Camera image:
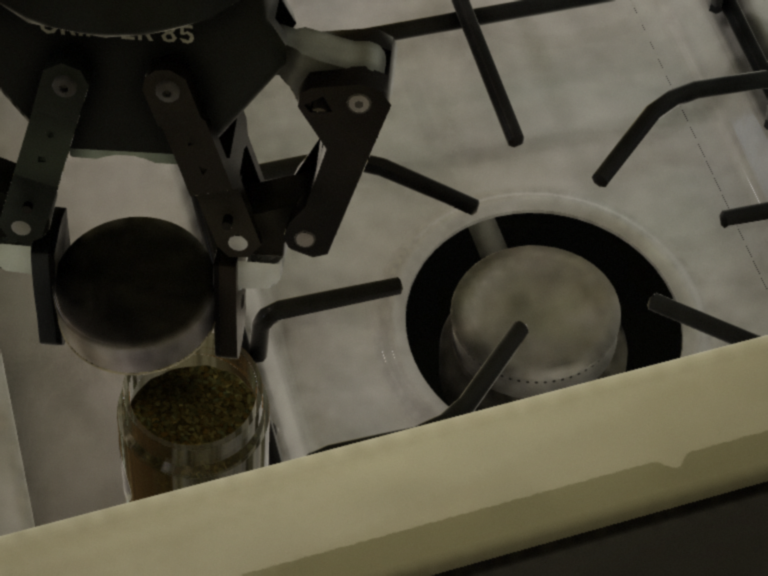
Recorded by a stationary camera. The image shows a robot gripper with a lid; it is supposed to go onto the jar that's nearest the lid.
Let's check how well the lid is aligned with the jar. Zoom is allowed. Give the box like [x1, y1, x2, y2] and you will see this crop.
[0, 50, 410, 460]
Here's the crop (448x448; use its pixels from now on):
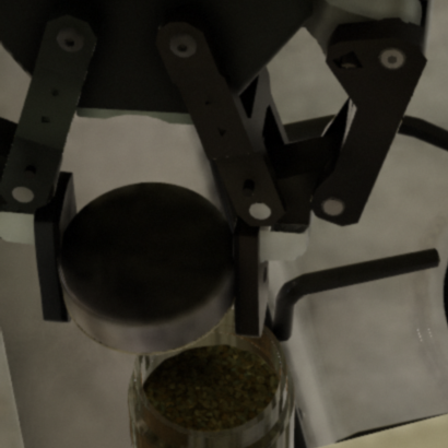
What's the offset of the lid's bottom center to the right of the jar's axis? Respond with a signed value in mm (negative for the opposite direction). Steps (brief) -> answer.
Bottom at (151, 281), jar at (210, 370)
Gap along the axis ≈ 21.1 mm
Pushed straight on, it lands at (155, 324)
Its miss has a component of 51.5 px left
Scale that way ≈ 3.8 px/mm
Offset = 51.5 / 3.8 = 13.6 mm
So: -13.6
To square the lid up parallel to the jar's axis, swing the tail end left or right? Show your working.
Bottom at (151, 281)
10 mm back along its center line: (147, 259)
If it were straight, that would be at (149, 259)
The difference has a component of 2.7 px left
At about 3.96 px/mm, that's 2.7 / 3.96 = 0.7 mm
Its tail end leans asin(0.7 / 10) = 4° that way, so its bottom points right
So: right
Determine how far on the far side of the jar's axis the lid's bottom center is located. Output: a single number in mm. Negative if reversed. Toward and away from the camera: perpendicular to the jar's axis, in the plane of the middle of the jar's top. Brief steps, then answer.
Bottom at (151, 281), jar at (210, 370)
Gap along the axis ≈ 21.1 mm
Pushed straight on, it lands at (155, 324)
Its miss has a component of 49.4 px to the far side
Scale that way ≈ 3.21 px/mm
Offset = 49.4 / 3.21 = 15.4 mm
So: 15.4
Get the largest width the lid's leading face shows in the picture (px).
178 px
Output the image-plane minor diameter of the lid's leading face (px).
146 px
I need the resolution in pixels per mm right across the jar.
3.8
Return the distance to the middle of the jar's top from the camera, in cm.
56.1 cm
